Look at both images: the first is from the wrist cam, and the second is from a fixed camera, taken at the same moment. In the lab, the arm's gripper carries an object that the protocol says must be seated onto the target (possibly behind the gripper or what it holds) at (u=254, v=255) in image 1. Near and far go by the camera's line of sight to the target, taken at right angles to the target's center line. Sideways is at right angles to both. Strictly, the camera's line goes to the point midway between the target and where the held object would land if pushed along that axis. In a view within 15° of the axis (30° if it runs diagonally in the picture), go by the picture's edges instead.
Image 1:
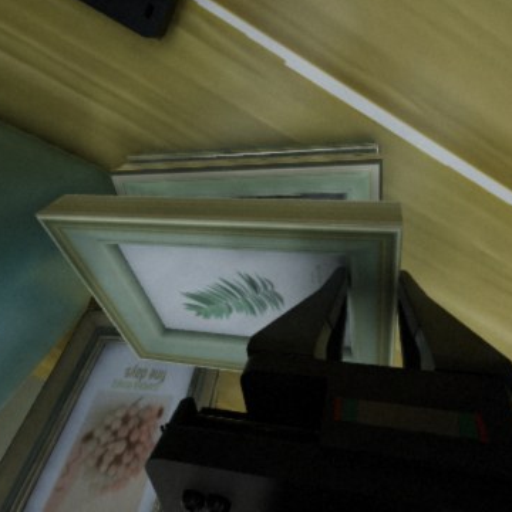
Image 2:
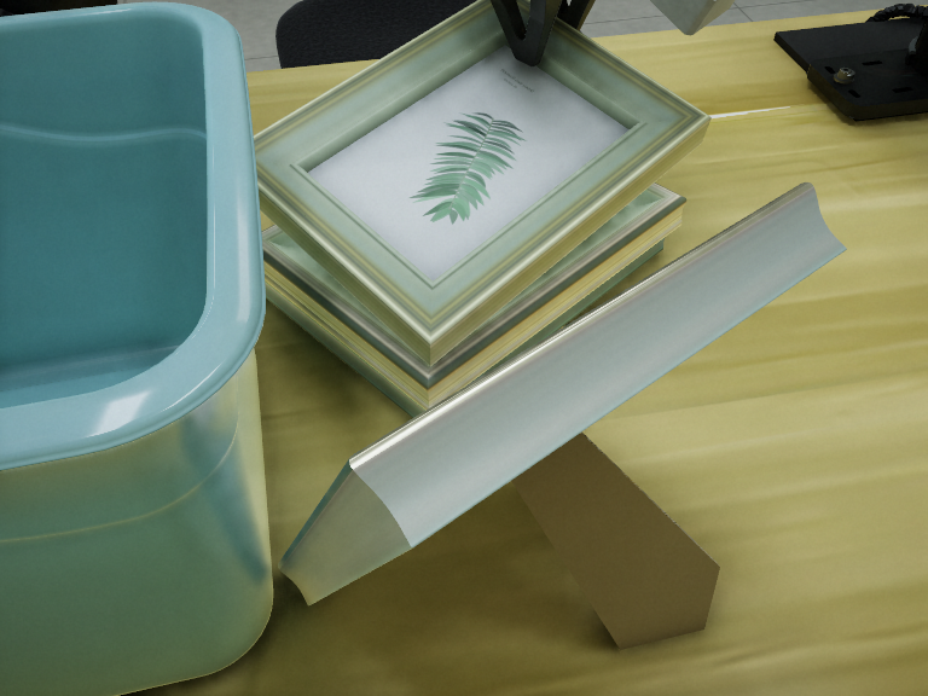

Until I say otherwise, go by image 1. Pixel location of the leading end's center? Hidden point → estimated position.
(244, 285)
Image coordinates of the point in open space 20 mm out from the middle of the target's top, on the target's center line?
(247, 272)
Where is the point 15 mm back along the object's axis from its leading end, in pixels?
(235, 306)
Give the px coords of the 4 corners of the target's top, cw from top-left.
(108, 173), (381, 162), (380, 325), (156, 328)
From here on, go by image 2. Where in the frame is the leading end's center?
(472, 163)
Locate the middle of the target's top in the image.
(469, 216)
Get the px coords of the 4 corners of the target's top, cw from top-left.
(244, 238), (499, 103), (685, 195), (427, 382)
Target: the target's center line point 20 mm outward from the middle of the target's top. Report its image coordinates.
(469, 185)
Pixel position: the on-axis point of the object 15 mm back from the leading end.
(473, 141)
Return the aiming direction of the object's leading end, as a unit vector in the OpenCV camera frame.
[-0.03, 0.51, 0.86]
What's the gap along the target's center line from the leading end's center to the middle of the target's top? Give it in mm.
32.9 mm
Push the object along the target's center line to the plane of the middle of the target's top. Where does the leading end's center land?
(472, 215)
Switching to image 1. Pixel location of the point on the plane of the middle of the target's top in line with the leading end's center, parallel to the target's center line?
(256, 256)
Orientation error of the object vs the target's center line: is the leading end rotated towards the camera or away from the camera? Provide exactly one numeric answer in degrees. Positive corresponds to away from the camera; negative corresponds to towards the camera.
-13
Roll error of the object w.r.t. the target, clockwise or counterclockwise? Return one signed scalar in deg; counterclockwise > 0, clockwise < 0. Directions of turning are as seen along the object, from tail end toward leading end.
0
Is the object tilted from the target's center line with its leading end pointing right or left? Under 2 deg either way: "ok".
ok
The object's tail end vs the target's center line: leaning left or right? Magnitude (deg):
Left, 1 deg
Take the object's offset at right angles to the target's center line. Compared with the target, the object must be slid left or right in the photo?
Left
